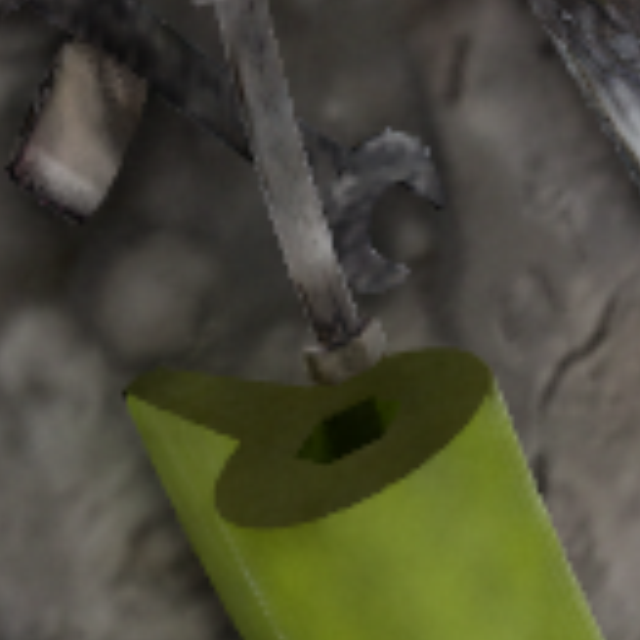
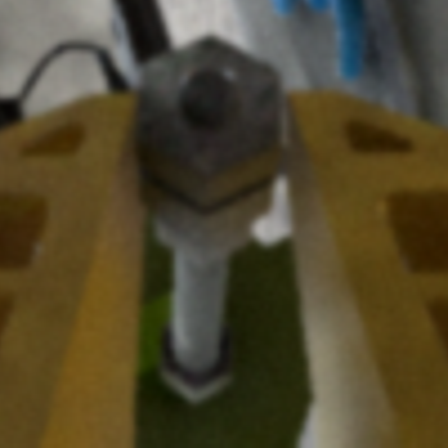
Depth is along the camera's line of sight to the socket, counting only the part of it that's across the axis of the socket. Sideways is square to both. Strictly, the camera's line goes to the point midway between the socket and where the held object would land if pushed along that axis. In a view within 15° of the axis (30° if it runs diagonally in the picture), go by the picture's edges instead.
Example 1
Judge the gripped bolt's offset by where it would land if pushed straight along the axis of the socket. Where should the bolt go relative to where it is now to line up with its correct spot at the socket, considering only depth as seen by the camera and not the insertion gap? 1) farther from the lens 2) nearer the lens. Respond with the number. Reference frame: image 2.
1
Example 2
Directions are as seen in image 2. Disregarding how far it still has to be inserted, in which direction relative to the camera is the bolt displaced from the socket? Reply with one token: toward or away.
toward
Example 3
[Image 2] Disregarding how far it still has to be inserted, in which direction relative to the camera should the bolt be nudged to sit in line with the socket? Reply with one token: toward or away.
away
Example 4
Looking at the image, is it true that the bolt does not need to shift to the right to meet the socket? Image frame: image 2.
Yes
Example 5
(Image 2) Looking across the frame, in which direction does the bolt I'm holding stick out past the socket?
To the right.
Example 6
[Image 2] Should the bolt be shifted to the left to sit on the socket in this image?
Yes
